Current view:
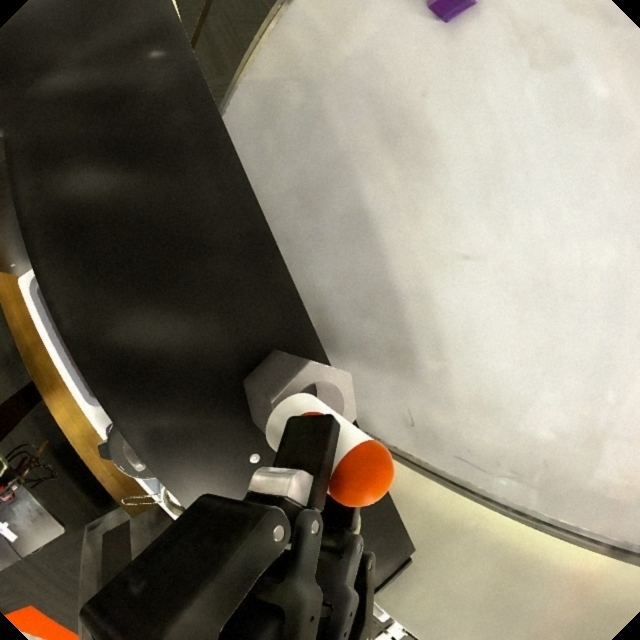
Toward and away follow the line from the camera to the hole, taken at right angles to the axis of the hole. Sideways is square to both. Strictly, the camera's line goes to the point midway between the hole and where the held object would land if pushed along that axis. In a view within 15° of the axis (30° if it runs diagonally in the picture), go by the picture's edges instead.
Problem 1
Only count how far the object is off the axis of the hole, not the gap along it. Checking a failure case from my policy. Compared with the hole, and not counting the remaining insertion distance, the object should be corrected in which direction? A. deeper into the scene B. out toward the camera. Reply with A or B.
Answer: A
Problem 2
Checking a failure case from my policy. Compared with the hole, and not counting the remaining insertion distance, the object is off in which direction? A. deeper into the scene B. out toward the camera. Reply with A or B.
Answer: B
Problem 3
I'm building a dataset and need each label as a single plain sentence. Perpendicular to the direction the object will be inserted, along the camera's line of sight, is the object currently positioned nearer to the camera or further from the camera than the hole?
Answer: It is positioned nearer to the camera.
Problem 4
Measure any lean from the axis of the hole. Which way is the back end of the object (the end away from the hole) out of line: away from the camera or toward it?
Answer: Away from the camera
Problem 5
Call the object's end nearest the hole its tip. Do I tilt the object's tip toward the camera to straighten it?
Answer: No.
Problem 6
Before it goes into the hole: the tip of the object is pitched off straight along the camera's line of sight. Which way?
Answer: Toward the lens
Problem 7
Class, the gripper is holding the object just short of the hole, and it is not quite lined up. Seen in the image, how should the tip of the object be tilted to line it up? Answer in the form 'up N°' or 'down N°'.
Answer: down 3°
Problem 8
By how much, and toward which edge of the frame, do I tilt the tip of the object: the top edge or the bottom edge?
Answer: 3° toward the bottom edge
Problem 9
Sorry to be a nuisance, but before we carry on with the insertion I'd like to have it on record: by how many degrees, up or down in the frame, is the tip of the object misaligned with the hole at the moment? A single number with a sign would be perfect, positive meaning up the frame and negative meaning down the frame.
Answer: +3°
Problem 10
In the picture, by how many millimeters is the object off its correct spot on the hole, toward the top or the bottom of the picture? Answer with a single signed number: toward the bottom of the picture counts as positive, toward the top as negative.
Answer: +12.0 mm
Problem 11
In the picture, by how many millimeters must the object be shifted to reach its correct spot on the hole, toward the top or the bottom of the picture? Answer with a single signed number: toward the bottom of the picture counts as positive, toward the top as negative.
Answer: -12.0 mm
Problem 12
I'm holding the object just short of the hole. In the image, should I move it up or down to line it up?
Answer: up
